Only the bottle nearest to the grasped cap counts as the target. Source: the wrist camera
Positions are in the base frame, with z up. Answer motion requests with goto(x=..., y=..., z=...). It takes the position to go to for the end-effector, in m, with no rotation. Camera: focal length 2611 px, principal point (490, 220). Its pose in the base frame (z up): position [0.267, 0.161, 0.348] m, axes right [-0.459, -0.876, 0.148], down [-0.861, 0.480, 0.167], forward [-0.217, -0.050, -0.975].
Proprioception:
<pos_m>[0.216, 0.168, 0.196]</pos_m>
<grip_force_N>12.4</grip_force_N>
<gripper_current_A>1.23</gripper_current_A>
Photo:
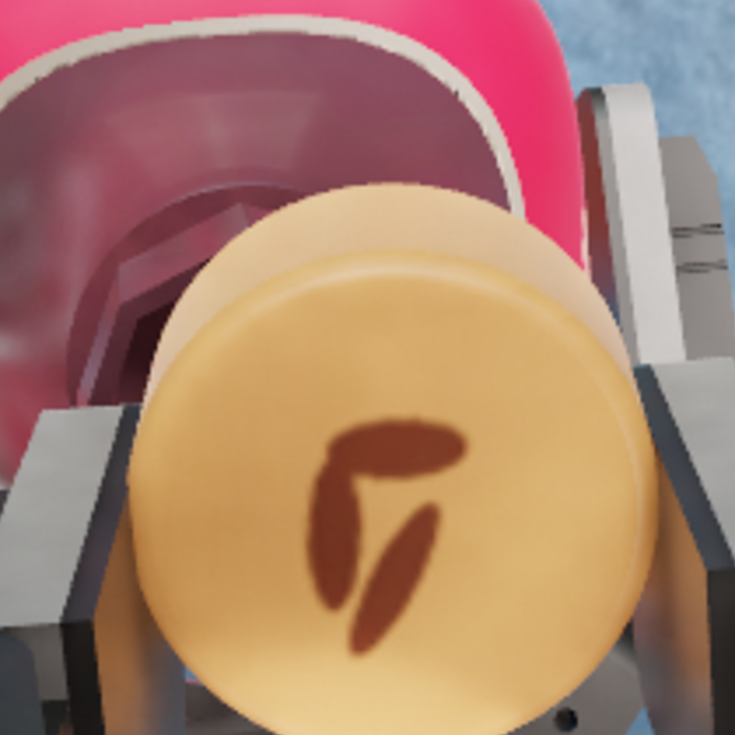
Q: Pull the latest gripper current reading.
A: 1.23 A
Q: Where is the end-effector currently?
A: [0.216, 0.168, 0.196]
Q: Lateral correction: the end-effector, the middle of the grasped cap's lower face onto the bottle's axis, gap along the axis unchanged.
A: goto(x=0.217, y=0.175, z=0.196)
